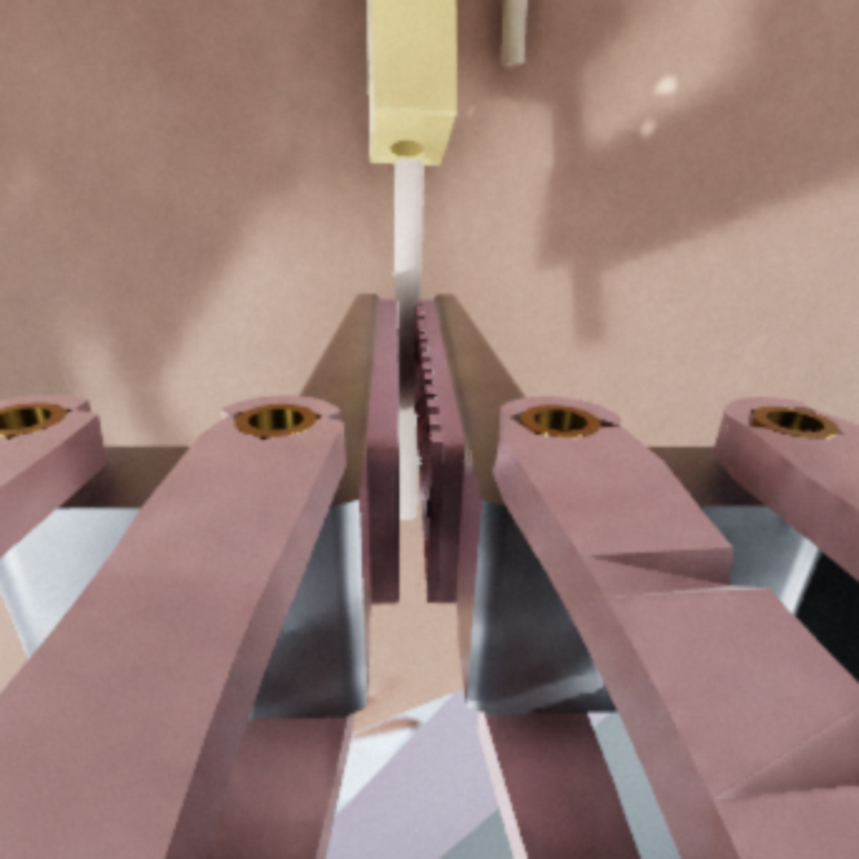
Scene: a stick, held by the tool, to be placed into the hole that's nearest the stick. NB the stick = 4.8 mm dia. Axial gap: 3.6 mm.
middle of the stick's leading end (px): (409, 162)
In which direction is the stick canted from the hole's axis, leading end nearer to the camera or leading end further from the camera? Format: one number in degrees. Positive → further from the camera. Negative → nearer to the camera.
-13
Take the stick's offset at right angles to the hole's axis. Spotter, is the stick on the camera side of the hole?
Yes
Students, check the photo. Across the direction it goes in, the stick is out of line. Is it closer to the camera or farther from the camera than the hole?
Closer
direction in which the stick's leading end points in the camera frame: [0.02, -0.96, -0.29]
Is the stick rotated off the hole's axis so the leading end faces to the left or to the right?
right
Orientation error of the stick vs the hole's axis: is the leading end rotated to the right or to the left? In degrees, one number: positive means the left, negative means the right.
-2
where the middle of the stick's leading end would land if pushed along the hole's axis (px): (408, 140)
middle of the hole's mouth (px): (407, 148)
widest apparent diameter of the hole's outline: 34 px
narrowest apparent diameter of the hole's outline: 16 px
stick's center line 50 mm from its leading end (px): (405, 455)
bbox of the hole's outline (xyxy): [390, 140, 424, 156]
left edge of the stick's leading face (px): (394, 162)
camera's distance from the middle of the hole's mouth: 11.9 cm
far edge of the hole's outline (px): (407, 156)
